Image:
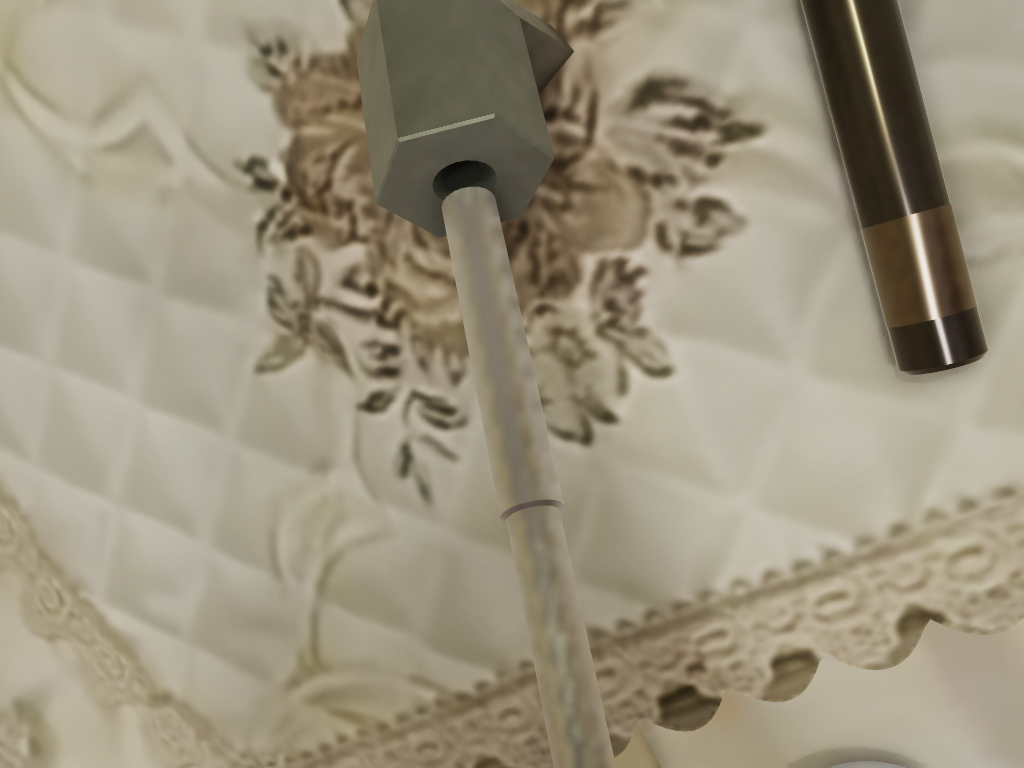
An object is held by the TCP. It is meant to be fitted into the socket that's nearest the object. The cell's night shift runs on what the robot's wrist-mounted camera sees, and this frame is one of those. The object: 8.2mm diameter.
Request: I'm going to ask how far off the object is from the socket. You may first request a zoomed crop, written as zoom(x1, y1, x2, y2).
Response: zoom(310, 50, 650, 390)
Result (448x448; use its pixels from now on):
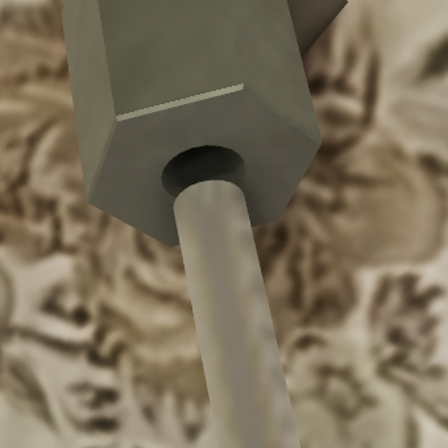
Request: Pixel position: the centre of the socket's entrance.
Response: [203, 174]
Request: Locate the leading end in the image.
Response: [209, 203]
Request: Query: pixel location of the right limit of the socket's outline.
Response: [246, 166]
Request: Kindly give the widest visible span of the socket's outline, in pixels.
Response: 85
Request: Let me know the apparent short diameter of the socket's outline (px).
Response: 55
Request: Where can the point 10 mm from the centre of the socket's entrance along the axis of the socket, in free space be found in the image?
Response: [217, 242]
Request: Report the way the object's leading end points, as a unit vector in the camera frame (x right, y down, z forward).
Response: [-0.18, -0.87, 0.45]
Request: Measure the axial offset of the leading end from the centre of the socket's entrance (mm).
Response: 5.8
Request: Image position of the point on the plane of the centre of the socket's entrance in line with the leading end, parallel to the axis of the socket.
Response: [201, 164]
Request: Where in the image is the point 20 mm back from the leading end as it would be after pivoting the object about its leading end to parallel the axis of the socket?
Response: [237, 351]
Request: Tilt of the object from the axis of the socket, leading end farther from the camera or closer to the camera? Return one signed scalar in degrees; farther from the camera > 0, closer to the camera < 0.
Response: 0
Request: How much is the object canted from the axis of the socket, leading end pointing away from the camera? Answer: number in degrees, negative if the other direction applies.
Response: 0
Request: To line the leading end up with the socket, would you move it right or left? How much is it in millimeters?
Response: 0.1 mm right
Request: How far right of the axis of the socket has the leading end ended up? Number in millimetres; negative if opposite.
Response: -0.1
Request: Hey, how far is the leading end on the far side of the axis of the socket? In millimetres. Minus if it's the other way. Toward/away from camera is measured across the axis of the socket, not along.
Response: -1.8
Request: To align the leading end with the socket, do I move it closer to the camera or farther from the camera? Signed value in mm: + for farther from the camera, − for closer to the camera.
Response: 1.8
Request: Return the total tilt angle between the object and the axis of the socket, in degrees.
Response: 1
